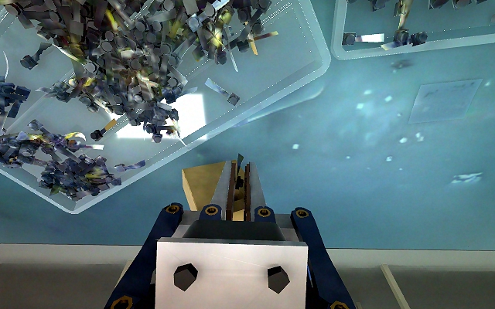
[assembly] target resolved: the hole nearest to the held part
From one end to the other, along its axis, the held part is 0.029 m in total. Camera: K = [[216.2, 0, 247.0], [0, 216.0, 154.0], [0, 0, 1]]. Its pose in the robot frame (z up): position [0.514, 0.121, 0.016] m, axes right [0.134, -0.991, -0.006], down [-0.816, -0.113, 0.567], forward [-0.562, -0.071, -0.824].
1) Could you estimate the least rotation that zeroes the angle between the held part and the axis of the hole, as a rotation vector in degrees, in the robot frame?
[0, -3, 1]
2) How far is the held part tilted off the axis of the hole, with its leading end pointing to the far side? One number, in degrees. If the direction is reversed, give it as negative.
-3
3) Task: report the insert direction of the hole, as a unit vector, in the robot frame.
[-1.00, 0.00, 0.00]
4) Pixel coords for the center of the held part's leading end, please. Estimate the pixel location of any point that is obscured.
(238, 186)
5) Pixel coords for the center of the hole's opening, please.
(235, 194)
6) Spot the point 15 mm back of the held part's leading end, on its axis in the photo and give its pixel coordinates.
(241, 171)
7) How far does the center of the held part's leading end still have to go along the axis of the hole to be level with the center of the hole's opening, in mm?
9 mm
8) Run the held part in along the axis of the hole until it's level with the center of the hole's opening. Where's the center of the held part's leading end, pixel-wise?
(237, 195)
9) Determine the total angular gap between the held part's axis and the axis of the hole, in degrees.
3
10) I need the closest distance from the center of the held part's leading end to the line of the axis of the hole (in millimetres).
2
